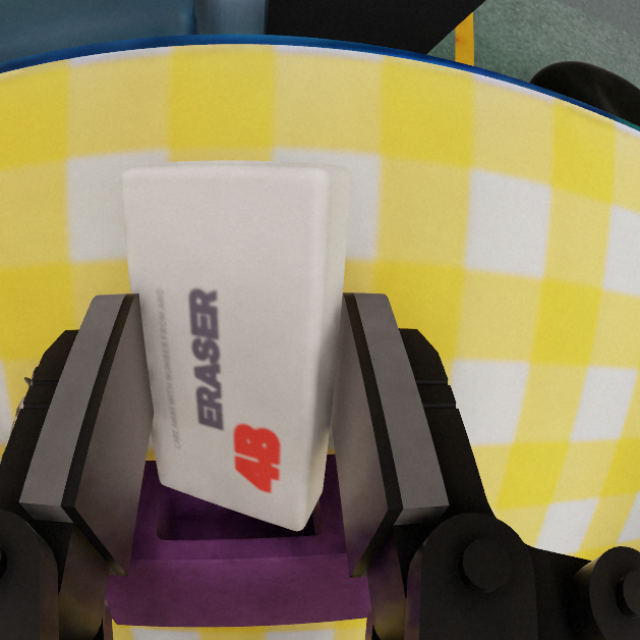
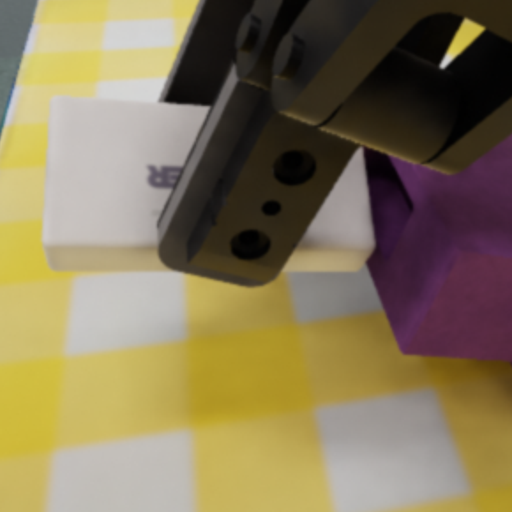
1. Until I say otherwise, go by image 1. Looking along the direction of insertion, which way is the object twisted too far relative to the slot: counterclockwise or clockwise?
clockwise
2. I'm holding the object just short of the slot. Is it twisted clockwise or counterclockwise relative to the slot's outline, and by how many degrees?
Clockwise, 27 degrees.
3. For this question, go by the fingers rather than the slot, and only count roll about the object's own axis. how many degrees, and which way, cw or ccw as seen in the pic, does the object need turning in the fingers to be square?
25° ccw
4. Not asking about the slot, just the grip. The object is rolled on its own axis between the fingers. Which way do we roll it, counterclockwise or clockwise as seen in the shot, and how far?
Counterclockwise, 25°
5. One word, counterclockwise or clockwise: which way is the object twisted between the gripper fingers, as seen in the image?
clockwise
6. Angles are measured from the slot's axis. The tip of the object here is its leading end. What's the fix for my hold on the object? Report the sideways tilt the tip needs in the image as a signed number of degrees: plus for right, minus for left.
2°
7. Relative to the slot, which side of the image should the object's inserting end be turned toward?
Right
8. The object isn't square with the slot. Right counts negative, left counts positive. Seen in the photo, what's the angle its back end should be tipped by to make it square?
2°
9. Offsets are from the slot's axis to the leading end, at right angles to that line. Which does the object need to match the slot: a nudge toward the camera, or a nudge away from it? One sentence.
It needs a nudge toward the camera.
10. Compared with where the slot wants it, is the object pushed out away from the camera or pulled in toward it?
Pushed out
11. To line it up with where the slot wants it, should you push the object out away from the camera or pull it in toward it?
Pull in
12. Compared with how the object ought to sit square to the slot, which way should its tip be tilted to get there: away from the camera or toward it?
Away from the camera
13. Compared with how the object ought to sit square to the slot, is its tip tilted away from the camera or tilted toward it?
Toward it
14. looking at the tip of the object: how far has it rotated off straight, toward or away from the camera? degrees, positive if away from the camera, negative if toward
-9°
